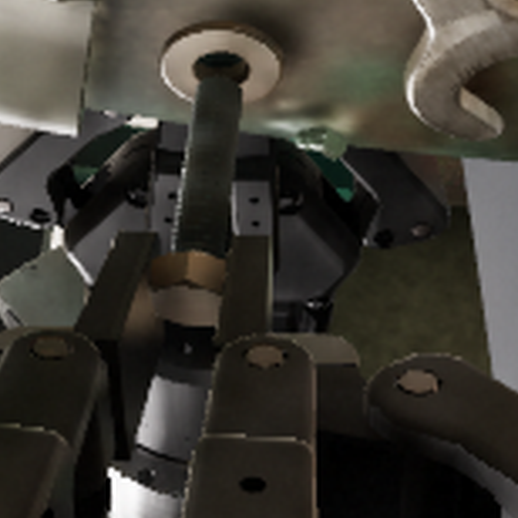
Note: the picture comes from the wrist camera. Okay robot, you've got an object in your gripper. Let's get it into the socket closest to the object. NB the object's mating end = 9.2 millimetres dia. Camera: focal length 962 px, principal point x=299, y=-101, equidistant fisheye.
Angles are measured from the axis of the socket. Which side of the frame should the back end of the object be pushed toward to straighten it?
Right

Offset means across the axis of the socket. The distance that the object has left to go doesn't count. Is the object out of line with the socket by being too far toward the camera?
No
